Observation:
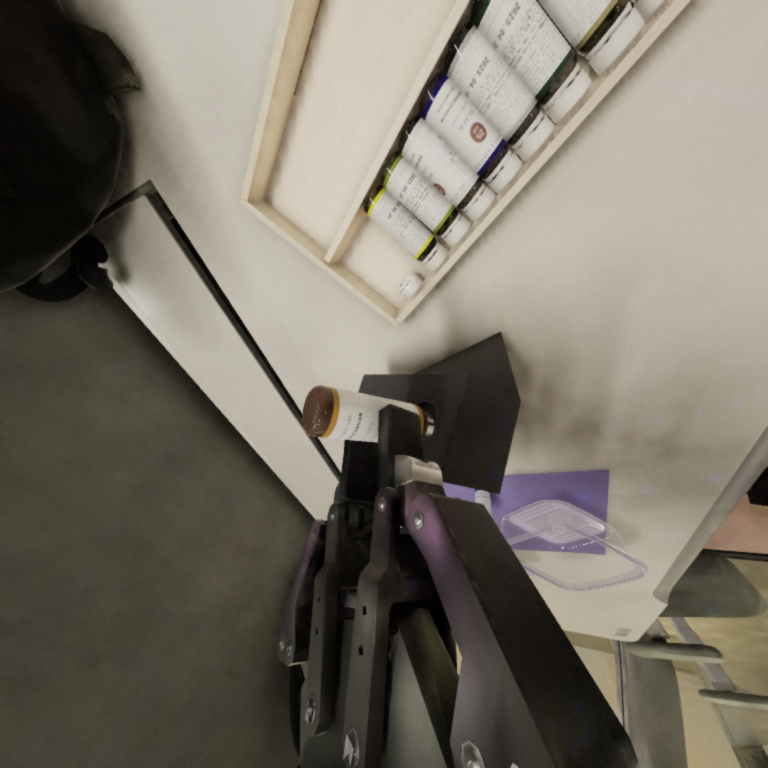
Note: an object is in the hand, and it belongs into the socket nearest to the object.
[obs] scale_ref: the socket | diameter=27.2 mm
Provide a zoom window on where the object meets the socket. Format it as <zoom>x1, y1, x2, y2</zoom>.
<zoom>260, 320, 500, 560</zoom>
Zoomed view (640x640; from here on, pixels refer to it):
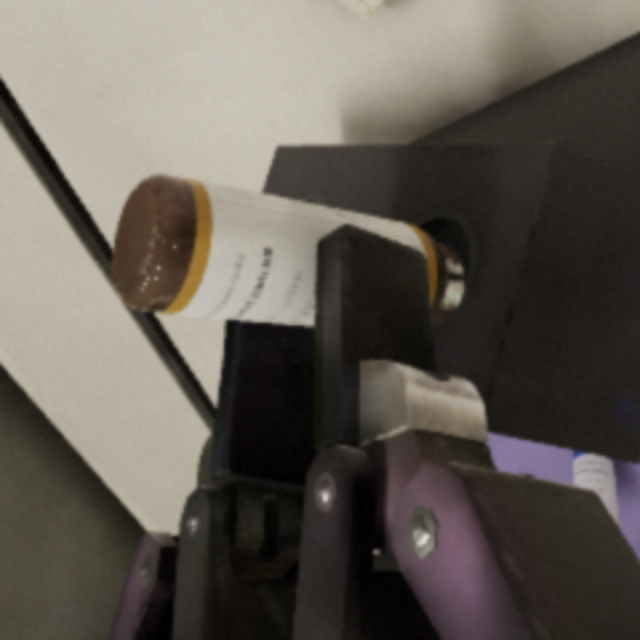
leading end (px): x=434, y=282
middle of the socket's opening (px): x=431, y=267
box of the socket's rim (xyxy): [396, 217, 469, 319]
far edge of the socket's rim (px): x=400, y=256
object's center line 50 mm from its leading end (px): x=245, y=255
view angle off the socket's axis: 50°
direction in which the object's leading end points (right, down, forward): [0.79, 0.20, 0.58]
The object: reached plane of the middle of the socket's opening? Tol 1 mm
no
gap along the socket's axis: 11.9 mm
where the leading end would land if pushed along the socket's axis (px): x=470, y=295
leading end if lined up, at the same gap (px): x=396, y=254
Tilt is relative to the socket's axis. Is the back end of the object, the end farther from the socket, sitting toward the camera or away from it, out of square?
Toward the camera
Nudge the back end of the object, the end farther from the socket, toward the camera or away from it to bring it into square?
Away from it
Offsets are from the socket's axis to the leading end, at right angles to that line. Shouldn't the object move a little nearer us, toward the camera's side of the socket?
No
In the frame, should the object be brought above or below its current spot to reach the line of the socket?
Above
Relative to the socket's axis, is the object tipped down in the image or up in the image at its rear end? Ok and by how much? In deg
down, 7°
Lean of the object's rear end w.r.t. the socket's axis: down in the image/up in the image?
down
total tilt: 9°
